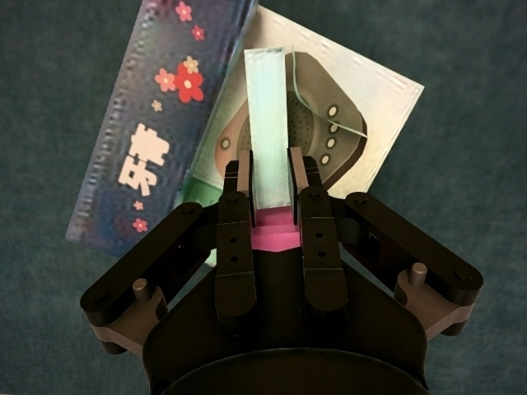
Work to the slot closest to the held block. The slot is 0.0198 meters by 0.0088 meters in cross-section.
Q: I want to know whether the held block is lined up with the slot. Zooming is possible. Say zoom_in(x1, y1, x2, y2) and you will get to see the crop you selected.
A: zoom_in(170, 50, 390, 270)
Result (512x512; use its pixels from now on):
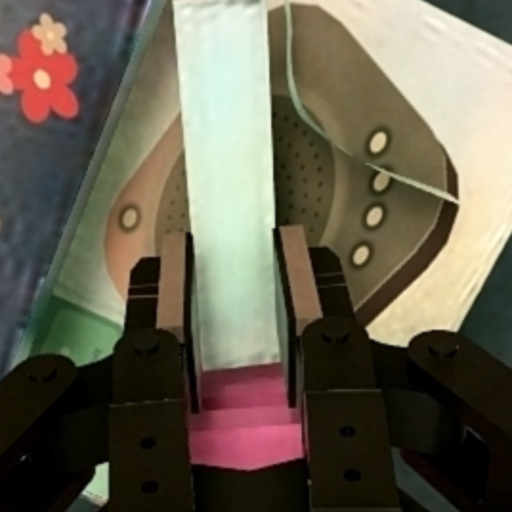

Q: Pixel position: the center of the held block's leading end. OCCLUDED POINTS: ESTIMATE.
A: (240, 362)

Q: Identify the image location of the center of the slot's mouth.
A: (246, 401)

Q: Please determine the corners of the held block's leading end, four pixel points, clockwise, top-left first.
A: (201, 359), (277, 353), (280, 365), (202, 372)

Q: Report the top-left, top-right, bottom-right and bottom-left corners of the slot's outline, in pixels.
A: (202, 397), (287, 392), (291, 404), (202, 411)

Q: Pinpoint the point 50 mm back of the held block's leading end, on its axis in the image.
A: (226, 145)

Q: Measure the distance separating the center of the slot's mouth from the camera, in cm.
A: 20.7 cm

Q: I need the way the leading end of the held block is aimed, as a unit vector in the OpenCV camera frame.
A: [0.07, 0.93, 0.37]

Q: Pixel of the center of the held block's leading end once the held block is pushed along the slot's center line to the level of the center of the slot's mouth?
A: (242, 391)

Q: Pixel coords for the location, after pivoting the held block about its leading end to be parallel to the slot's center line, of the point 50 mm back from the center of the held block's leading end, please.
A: (227, 142)

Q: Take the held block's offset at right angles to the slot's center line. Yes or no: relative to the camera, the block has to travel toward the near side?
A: Yes

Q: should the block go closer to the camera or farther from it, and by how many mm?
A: closer to the camera, 7 mm

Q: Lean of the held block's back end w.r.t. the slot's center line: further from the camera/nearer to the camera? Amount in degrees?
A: Nearer, 6°
